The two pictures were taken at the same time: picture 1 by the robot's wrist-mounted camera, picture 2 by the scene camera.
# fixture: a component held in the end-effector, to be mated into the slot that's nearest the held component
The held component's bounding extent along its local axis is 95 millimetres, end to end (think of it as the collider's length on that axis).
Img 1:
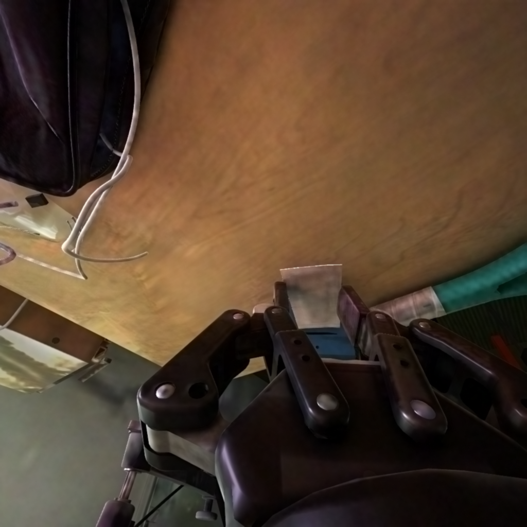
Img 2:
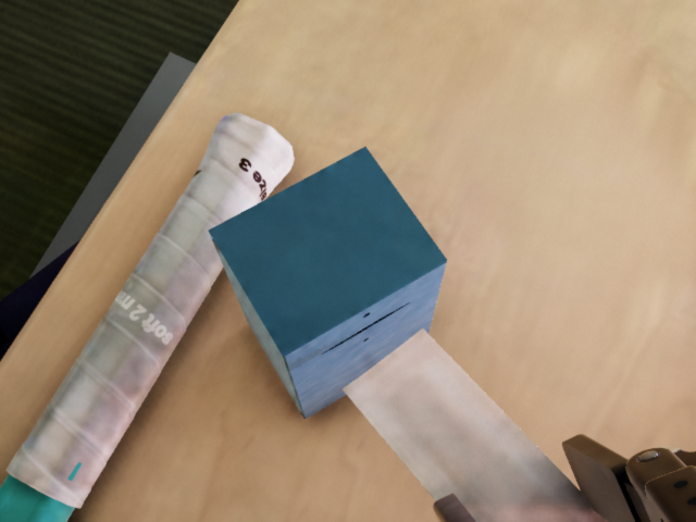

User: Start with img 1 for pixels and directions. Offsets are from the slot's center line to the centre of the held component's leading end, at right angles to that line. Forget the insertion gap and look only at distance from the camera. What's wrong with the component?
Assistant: Too close to the camera.
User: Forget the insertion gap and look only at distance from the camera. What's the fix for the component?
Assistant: Move it away from the camera.
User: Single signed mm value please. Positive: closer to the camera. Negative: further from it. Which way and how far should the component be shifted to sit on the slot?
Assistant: -2.6
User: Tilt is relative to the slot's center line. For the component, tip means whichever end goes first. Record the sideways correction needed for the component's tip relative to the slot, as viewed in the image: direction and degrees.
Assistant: Left, 5°
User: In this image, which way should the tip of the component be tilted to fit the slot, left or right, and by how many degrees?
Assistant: Left, 5 degrees
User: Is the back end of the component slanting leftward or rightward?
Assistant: It slants leftward.
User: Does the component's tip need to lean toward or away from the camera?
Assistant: It needs to lean toward the camera.
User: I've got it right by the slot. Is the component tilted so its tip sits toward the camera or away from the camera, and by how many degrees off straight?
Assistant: Tip away from the camera, 14°
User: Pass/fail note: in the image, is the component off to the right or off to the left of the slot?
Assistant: Off to the right
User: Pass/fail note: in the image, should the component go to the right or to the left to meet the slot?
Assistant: To the left
